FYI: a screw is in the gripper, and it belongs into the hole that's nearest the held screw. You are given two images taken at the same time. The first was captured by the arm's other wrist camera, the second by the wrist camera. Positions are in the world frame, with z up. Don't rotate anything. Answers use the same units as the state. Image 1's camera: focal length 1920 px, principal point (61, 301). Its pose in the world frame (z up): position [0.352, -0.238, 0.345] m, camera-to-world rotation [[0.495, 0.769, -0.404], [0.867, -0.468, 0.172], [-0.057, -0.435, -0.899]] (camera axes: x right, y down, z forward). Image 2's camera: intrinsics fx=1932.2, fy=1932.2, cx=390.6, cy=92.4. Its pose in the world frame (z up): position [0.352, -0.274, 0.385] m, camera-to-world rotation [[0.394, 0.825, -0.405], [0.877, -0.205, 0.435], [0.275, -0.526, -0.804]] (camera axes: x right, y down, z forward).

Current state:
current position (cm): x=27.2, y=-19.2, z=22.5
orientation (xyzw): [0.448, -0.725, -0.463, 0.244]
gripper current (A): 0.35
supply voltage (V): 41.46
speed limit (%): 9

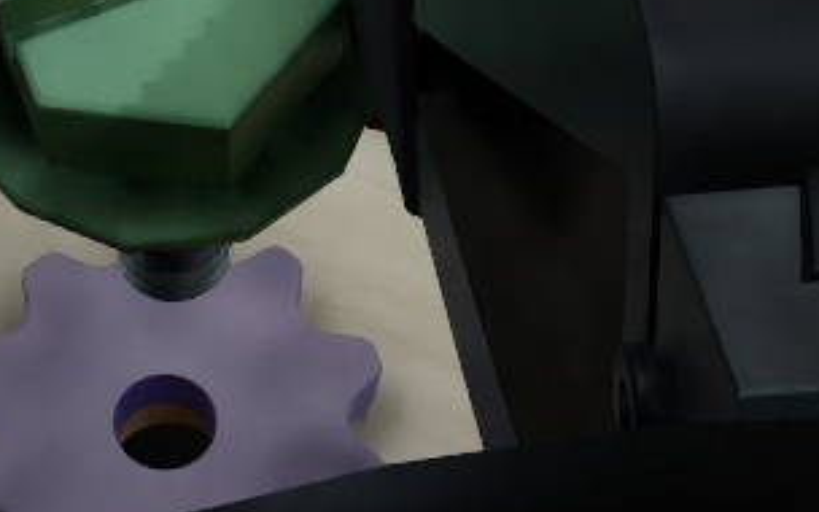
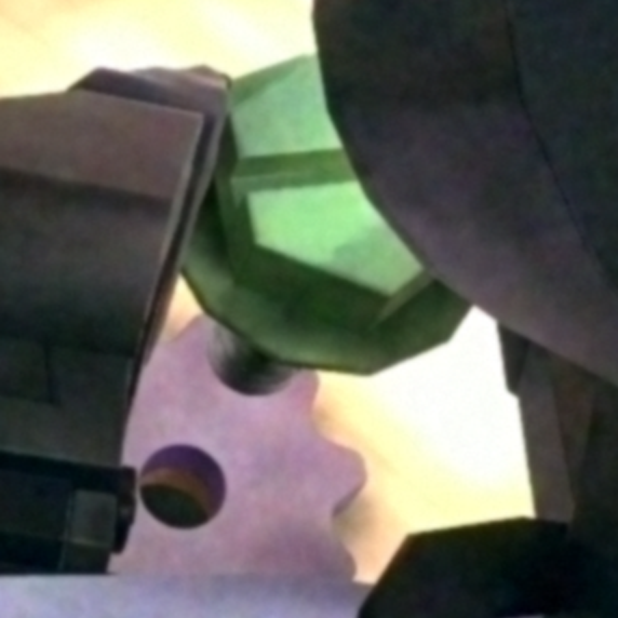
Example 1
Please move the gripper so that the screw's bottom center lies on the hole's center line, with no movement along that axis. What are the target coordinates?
x=27.5, y=-19.5, z=22.5
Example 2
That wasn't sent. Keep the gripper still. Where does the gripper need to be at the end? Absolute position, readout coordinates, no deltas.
x=27.2, y=-19.2, z=22.5
